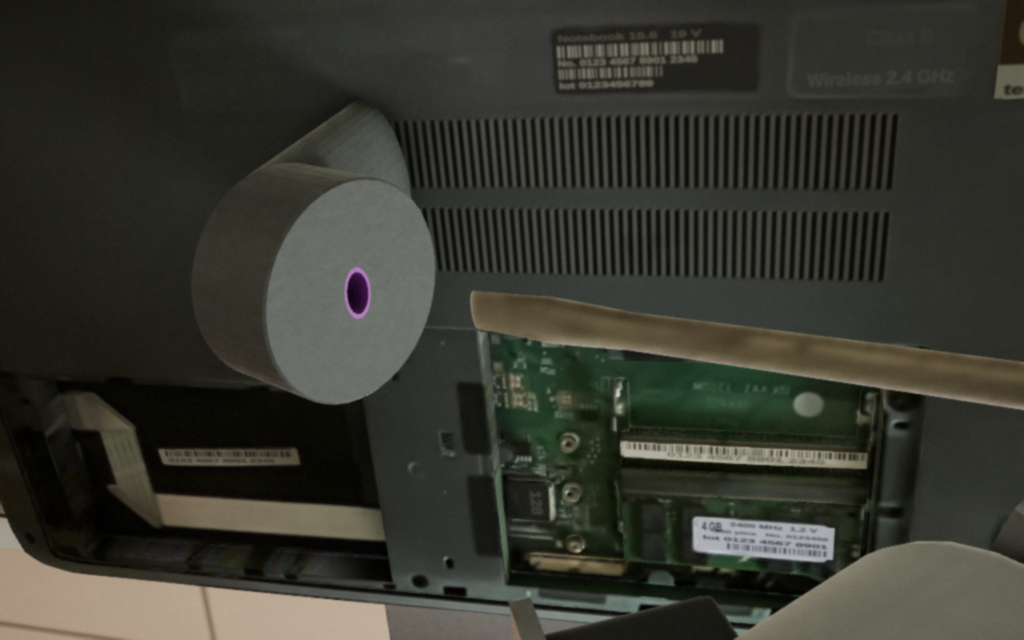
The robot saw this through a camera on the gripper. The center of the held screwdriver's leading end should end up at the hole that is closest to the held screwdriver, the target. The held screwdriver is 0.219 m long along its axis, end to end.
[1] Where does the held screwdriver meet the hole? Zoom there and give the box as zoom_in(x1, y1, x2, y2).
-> zoom_in(240, 130, 590, 480)
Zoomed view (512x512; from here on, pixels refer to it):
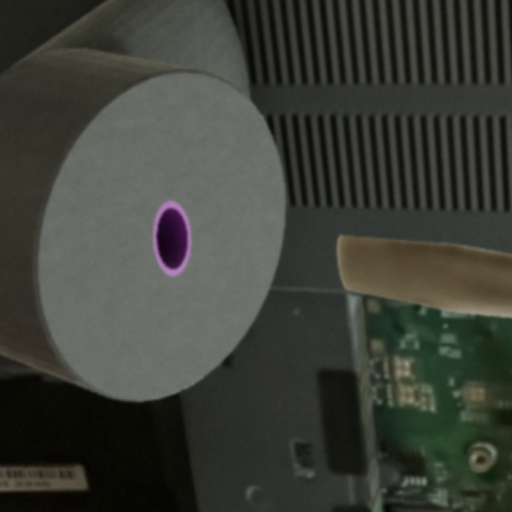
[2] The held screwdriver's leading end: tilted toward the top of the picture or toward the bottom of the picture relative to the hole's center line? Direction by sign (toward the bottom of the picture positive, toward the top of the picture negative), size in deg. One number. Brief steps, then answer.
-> Leading end at x=342, y=262
10 mm back along its center line: x=408, y=271
If it were straight, that would be at x=403, y=279
The difference has a component of 9.6 px toward the top of the picture
At about 8.02 px/mm, that's 9.6 / 8.02 = 1.2 mm
Its tail end leans asin(1.2 / 10) = 7° that way, so its leading end points toward the bottom of the picture
Final answer: 7
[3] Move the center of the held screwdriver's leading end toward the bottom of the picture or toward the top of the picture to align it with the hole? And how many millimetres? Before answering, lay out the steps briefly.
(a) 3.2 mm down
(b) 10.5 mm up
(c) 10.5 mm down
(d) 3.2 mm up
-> Leading end at x=342, y=262, hole at x=172, y=238
Gap along the axis ≈ 33.1 mm
Pushed straight in, it lands at x=164, y=213
Its miss has a component of 22.6 px toward the top of the picture
Scale that way ≈ 7.03 px/mm
Offset = 22.6 / 7.03 = 3.2 mm
Final answer: a
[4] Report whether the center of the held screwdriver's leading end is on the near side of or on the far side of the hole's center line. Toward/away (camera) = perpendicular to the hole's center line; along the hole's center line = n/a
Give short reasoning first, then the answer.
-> Leading end at x=342, y=262, hole at x=172, y=238
Gap along the axis ≈ 33.1 mm
Pushed straight in, it lands at x=164, y=213
Its miss has a component of 14.4 px to the near side
Scale that way ≈ 5.02 px/mm
Offset = 14.4 / 5.02 = 2.9 mm
Final answer: near side
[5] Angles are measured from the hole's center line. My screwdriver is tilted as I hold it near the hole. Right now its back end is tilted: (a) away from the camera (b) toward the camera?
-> a
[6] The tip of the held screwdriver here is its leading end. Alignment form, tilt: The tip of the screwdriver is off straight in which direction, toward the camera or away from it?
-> The tip is off straight by 4° toward the camera.
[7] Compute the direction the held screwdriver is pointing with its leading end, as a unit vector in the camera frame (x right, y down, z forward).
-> [-0.84, -0.11, 0.53]
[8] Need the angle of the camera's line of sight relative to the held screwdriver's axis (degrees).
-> 56
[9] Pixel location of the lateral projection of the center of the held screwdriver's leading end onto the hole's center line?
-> x=348, y=290
